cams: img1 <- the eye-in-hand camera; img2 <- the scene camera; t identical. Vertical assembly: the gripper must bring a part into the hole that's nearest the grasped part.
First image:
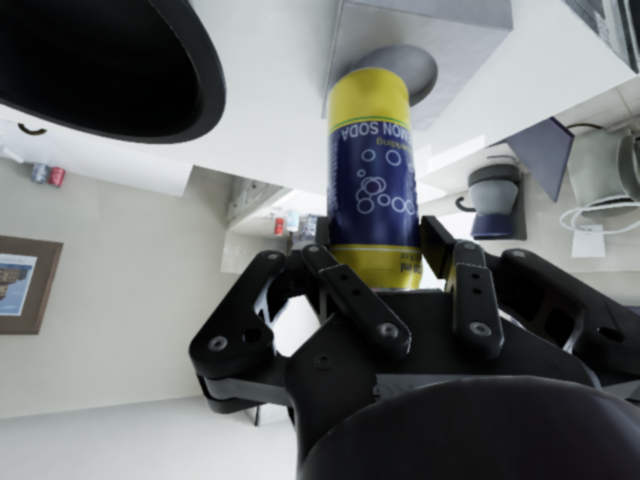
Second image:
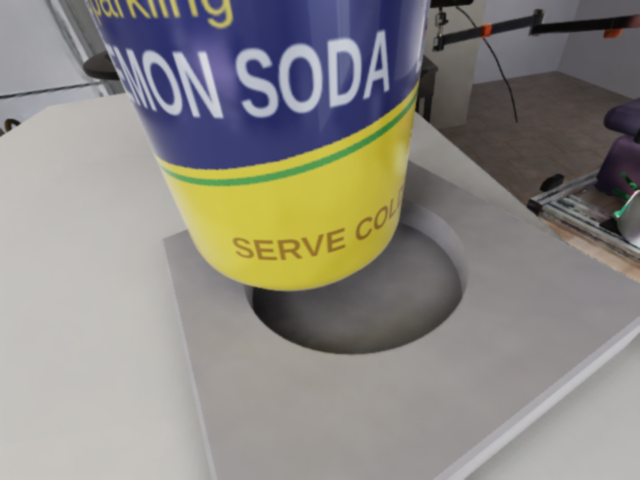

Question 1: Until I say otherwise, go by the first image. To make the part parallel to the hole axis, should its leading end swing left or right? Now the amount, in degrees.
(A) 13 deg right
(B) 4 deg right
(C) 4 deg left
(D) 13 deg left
B
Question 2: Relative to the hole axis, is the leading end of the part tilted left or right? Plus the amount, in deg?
4 deg left
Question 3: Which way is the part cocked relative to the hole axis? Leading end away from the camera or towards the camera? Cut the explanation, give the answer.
Away
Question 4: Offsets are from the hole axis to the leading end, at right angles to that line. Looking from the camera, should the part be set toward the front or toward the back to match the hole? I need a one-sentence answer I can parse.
It should be set toward the front.
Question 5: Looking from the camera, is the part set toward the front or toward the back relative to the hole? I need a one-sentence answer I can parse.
It is set toward the back.
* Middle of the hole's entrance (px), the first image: [390, 84]
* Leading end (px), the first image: [366, 95]
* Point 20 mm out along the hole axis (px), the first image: [389, 108]
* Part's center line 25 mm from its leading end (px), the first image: [367, 124]
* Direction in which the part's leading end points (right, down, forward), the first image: [0.01, -0.97, 0.24]
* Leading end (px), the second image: [298, 227]
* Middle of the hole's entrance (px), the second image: [350, 253]
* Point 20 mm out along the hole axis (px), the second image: [345, 195]
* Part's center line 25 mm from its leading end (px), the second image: [288, 152]
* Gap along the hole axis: 4.3 mm
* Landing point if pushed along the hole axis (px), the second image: [300, 237]
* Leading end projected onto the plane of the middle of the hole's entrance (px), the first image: [366, 90]
